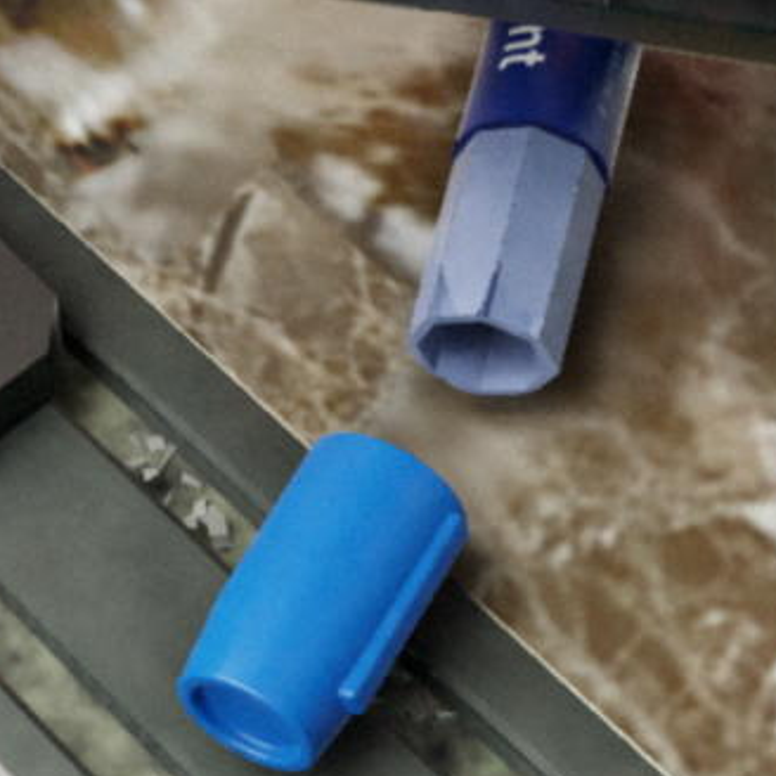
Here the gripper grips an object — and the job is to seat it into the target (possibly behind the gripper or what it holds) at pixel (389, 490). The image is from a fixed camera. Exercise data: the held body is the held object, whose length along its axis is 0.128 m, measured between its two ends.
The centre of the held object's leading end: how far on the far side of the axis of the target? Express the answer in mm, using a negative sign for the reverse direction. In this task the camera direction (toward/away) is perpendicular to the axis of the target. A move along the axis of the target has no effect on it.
-3.2
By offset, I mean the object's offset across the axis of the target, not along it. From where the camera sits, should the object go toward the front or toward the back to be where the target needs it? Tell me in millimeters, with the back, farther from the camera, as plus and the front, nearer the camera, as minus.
+3.2 mm
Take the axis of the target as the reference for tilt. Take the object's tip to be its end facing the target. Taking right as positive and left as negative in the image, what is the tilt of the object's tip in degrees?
14°
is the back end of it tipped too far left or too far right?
left
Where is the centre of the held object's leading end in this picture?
(482, 357)
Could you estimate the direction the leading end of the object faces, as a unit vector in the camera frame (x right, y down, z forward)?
[-0.28, 0.87, -0.41]
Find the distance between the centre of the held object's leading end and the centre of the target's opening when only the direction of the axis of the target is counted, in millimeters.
20.1 mm
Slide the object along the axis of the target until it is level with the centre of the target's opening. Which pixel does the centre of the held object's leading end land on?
(404, 483)
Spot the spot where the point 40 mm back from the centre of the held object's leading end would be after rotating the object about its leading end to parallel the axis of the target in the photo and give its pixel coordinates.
(625, 124)
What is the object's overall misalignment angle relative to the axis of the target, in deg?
14°
